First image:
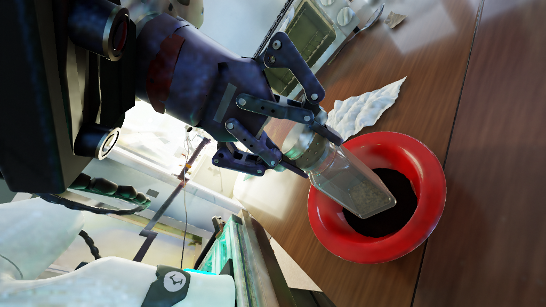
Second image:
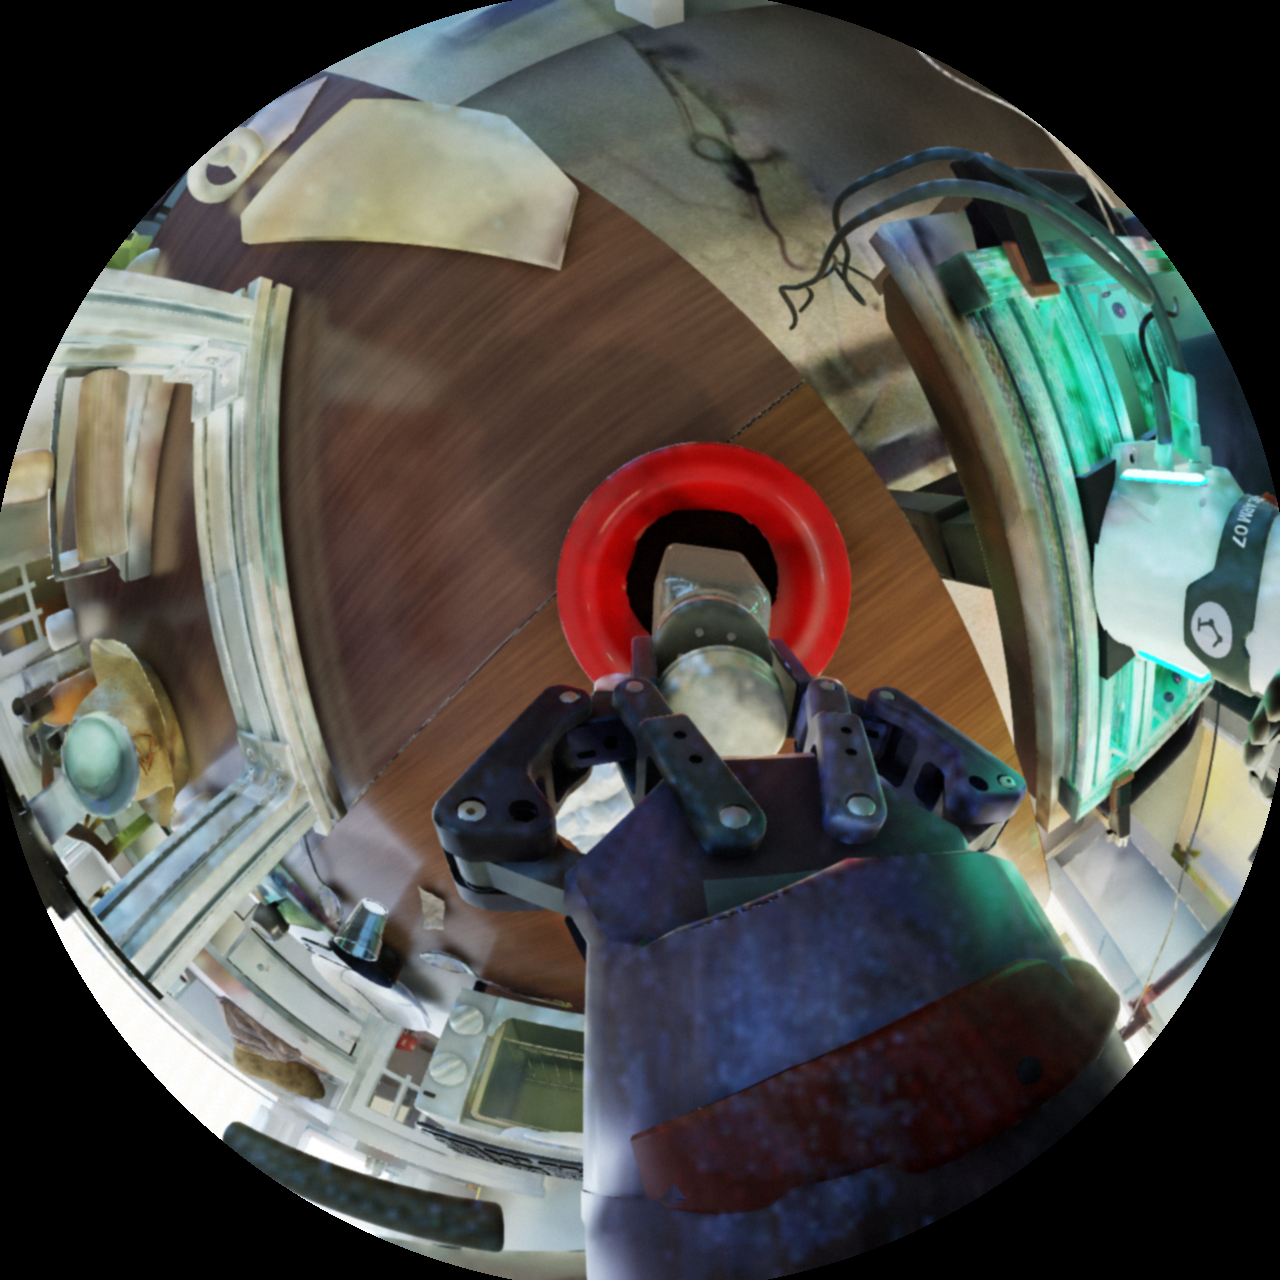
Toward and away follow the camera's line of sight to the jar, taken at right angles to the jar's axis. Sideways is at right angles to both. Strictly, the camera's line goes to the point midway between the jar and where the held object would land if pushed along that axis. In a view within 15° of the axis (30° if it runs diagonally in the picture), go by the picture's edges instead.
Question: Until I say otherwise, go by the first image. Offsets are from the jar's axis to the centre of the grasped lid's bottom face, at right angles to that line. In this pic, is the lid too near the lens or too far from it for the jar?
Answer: Too far

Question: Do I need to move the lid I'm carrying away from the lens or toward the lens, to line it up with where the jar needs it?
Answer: I need to move it toward the lens.

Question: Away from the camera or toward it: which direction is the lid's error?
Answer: Away from the camera.

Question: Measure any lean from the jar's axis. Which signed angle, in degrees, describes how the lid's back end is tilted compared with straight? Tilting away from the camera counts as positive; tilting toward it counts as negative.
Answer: +7°

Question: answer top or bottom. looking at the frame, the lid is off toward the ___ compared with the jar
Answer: top

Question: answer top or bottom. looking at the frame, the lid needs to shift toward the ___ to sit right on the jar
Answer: bottom

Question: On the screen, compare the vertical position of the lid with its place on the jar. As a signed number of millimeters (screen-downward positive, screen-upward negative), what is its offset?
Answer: -2 mm

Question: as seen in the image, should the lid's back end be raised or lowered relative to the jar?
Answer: it should be raised.

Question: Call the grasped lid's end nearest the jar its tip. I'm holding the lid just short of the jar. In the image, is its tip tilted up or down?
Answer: Up

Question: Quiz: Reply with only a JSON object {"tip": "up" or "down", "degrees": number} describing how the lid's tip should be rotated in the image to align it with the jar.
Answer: {"tip": "down", "degrees": 3}
